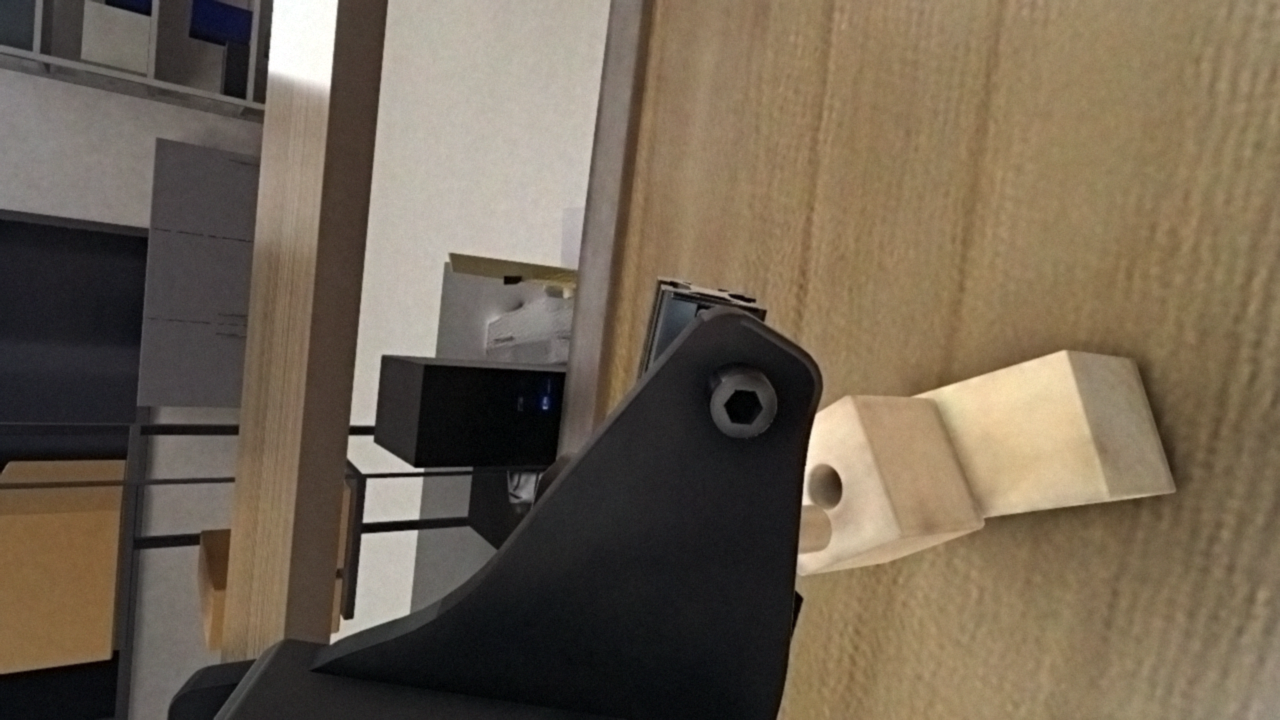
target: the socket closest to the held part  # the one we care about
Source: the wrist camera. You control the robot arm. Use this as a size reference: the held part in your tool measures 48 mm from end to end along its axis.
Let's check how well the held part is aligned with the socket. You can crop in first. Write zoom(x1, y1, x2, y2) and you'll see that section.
zoom(700, 400, 920, 620)
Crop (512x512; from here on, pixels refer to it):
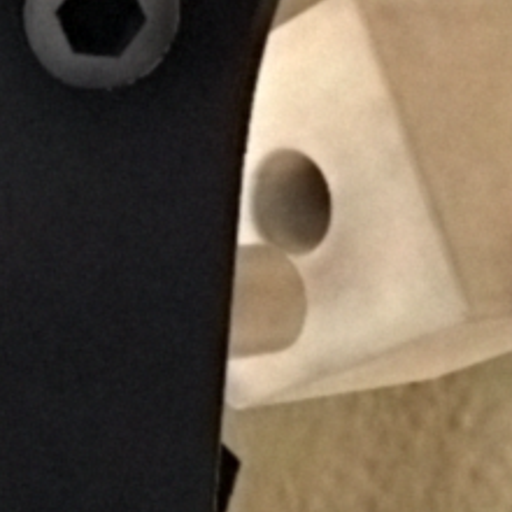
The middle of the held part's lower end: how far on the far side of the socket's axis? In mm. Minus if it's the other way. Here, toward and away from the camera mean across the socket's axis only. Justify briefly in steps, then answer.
Leading end at (268, 297), socket at (287, 202)
Gap along the axis ≈ 7.0 mm
Pushed straight in, it lands at (323, 292)
Its miss has a component of 25.0 px closer to the camera
Scale that way ≈ 8.58 px/mm
Offset = 25.0 / 8.58 = 2.9 mm
=> -2.9
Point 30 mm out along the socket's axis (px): (30, 216)
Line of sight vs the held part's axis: 44°
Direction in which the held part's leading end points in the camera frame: [0.83, 0.04, 0.56]
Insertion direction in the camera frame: [0.83, 0.06, 0.56]
